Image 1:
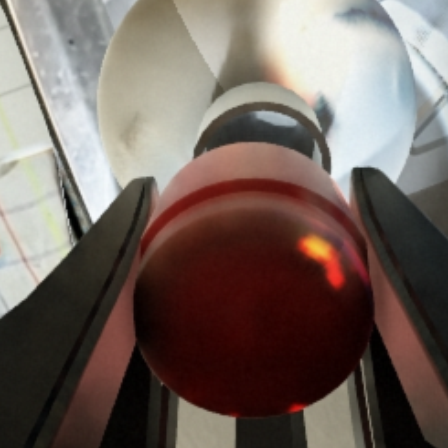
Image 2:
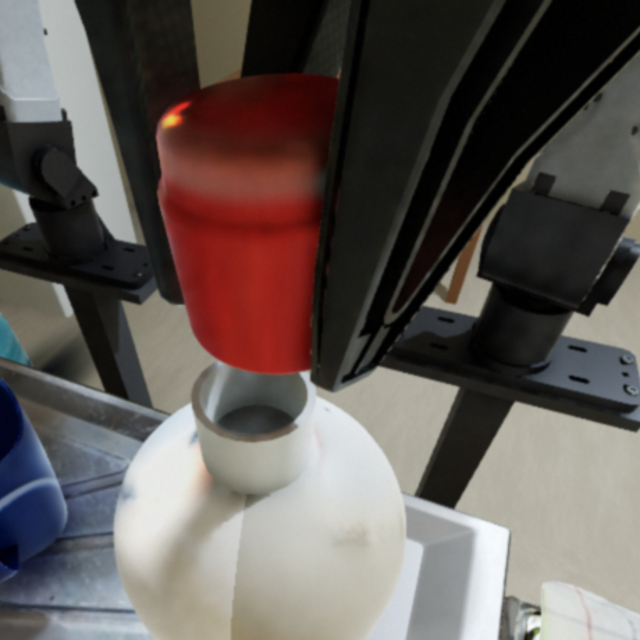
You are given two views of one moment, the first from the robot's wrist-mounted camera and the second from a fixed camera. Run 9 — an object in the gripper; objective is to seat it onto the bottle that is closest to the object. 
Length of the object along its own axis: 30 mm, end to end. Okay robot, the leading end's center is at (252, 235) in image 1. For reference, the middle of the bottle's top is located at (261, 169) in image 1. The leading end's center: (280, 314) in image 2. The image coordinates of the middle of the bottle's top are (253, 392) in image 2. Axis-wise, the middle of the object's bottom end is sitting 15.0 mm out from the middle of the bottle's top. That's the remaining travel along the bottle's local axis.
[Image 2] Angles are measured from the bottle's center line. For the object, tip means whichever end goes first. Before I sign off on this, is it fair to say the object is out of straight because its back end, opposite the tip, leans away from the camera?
No
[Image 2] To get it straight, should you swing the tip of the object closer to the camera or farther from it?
closer
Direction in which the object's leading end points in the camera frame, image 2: [0.07, 0.63, 0.77]
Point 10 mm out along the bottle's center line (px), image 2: (251, 350)
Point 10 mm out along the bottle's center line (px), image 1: (263, 189)
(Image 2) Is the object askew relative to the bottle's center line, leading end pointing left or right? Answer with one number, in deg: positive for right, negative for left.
+3
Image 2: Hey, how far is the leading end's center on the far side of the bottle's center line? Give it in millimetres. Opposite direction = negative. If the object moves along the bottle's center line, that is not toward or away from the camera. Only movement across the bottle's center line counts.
+3
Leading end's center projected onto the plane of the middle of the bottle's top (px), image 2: (279, 381)
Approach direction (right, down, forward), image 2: [0.02, 0.68, 0.74]
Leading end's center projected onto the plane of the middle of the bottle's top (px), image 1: (251, 199)
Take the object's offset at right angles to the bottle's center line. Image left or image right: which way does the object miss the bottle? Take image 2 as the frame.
Image right
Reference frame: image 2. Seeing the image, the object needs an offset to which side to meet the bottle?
The left
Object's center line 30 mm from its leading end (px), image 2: (267, 99)
